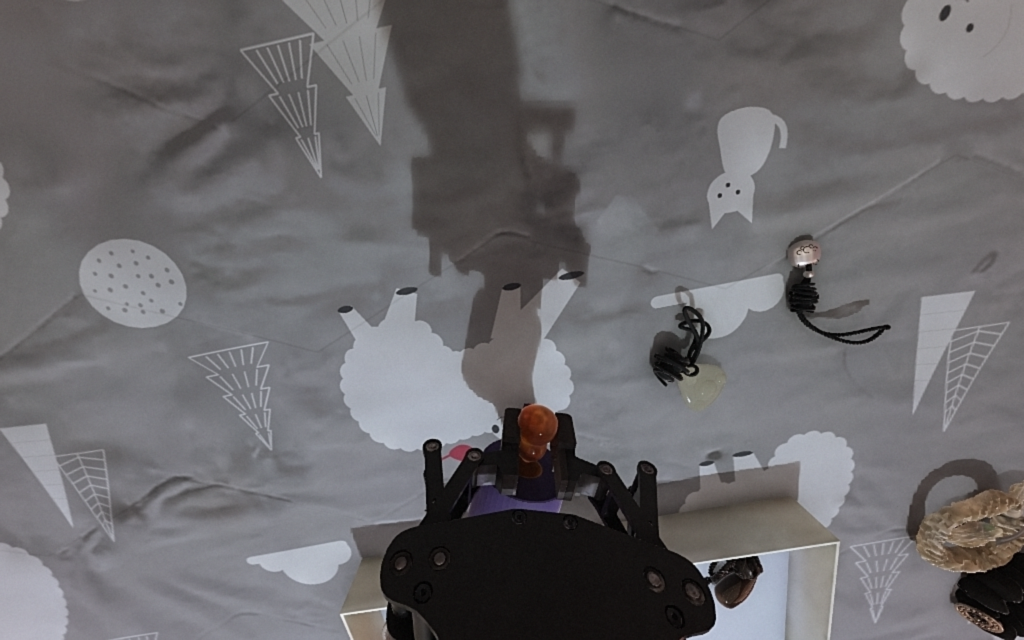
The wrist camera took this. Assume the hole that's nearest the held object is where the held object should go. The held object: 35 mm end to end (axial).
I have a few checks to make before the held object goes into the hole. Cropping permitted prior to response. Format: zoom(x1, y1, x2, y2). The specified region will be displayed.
zoom(460, 350, 610, 500)
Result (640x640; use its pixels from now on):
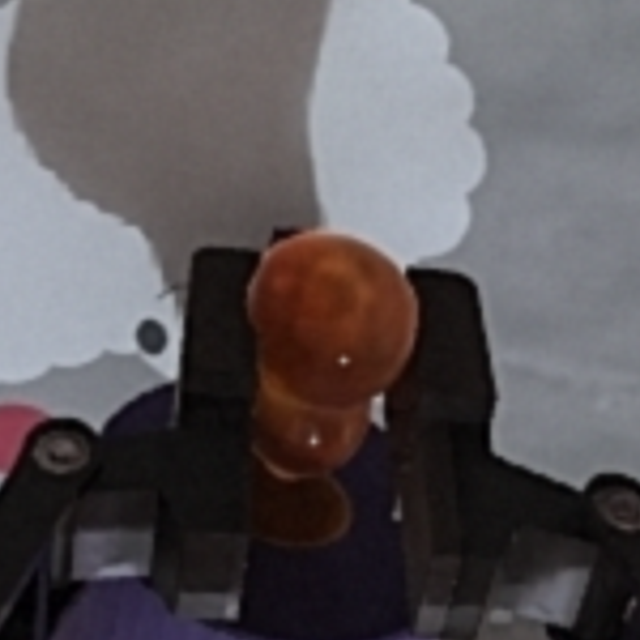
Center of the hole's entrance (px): x=275, y=493
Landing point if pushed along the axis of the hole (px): x=282, y=480
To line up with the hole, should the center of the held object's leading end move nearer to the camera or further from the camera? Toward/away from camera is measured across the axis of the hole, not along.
Nearer
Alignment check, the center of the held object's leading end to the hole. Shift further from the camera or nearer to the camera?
Nearer
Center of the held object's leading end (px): x=285, y=466
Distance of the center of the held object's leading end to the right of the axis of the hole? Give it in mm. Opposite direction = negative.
0.4
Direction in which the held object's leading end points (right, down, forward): [-0.14, 0.82, 0.55]
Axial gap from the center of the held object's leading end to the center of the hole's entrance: 1.9 mm
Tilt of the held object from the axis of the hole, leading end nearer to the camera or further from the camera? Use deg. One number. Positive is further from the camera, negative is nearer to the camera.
19.7
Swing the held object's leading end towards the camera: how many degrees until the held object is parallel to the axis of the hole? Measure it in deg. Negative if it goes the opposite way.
19.7
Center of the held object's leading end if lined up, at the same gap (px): x=279, y=479
